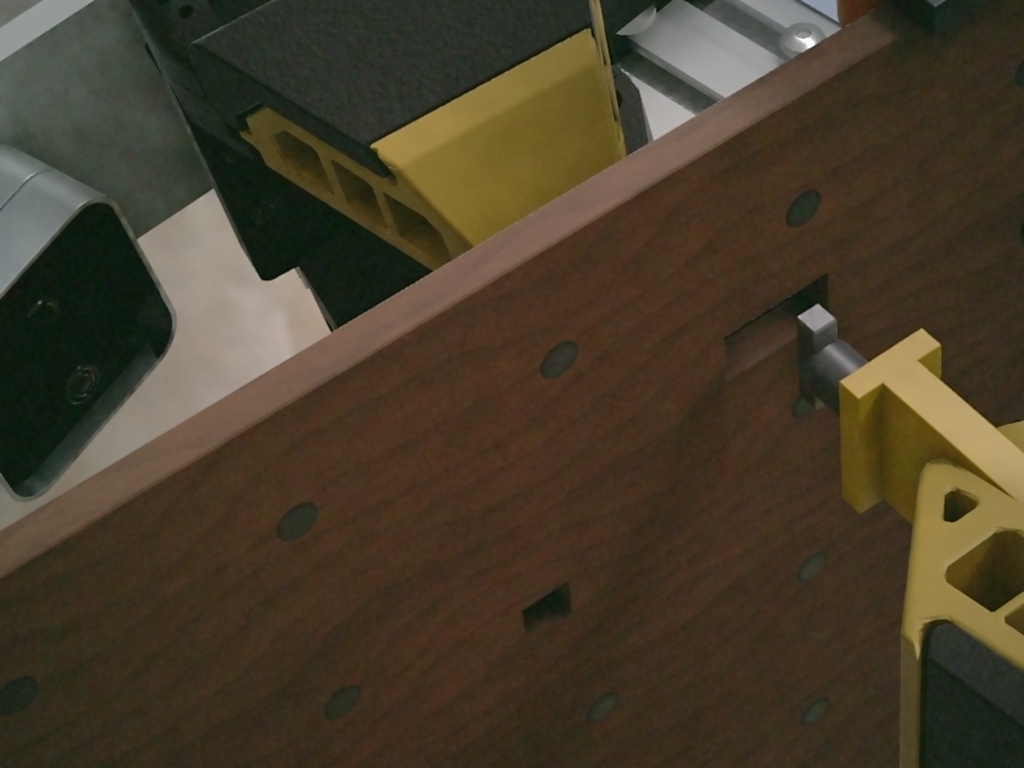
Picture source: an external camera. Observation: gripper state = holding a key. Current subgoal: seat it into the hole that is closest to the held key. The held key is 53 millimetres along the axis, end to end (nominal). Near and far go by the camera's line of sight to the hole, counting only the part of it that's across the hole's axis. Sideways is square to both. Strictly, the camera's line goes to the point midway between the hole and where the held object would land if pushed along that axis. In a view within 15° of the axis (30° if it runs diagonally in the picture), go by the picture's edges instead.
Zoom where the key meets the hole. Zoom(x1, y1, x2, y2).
zoom(600, 180, 970, 550)
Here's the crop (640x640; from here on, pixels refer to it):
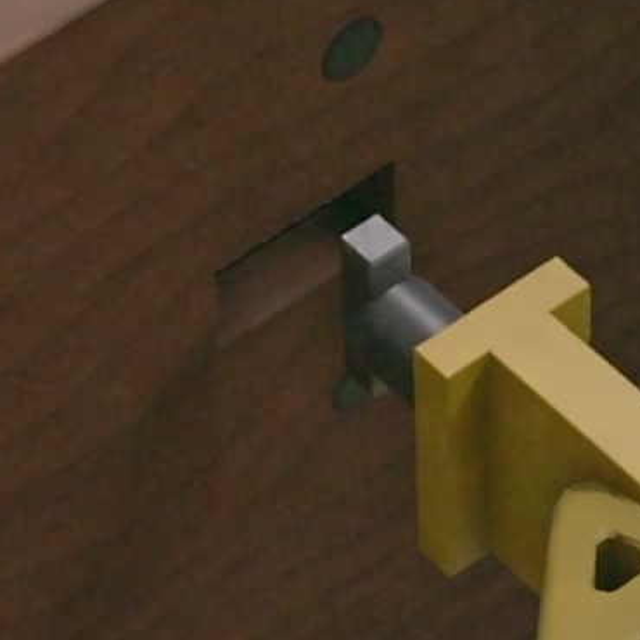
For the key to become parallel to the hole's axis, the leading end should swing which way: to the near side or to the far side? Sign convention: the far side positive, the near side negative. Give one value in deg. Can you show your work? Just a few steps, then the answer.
If it were straight, the key would be seen about 60° from end-on
It's seen about 59° from end-on
Its back end leans 60 - 59 = 1° to the near side, so its leading end points to the far side
Answer: -1
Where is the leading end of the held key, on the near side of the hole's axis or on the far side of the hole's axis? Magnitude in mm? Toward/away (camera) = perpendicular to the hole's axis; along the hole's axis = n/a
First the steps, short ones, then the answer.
Leading end at (359, 292), hole at (305, 253)
Gap along the axis ≈ 7.6 mm
Pushed straight in, it lands at (297, 235)
Its miss has a component of 18.2 px to the near side
Scale that way ≈ 6.62 px/mm
Offset = 18.2 / 6.62 = 2.7 mm
Answer: near side, 2.7 mm
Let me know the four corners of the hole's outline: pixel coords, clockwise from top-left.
(215, 273), (392, 160), (394, 234), (219, 346)
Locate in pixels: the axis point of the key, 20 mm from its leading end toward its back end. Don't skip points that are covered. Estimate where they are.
(530, 444)
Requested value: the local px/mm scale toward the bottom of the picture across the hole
12.7
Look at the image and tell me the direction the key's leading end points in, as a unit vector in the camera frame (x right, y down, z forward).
[-0.58, -0.58, 0.57]
